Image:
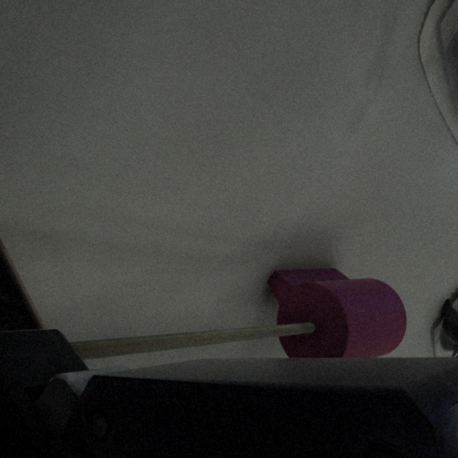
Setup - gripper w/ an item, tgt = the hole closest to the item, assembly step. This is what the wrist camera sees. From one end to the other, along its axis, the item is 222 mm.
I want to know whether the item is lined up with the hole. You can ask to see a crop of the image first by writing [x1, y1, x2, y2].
[270, 280, 370, 380]
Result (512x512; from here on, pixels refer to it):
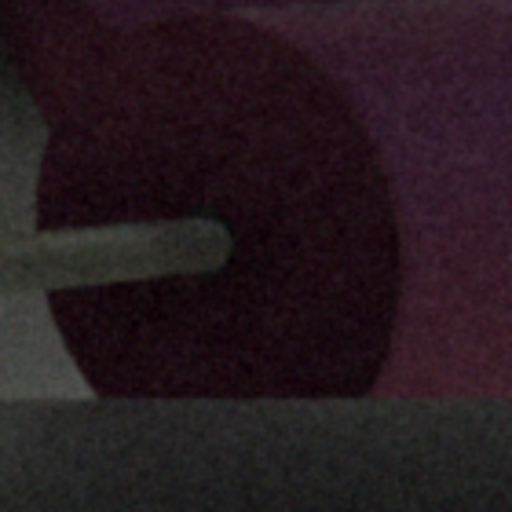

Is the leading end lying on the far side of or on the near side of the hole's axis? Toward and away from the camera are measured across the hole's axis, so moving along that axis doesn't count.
Near side

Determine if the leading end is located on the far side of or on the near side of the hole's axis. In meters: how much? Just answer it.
Near side, 0.0018 m

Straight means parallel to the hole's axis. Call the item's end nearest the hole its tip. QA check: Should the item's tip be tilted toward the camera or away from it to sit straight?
The tip should be tilted 5° toward the camera.
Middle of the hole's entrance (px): (206, 241)
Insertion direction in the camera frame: [0.72, 0.03, 0.69]
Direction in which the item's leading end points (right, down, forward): [0.67, 0.09, 0.74]

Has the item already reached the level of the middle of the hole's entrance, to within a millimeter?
Yes
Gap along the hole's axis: 0.0008 m
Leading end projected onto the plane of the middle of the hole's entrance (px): (222, 241)
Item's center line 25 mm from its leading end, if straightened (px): (33, 274)
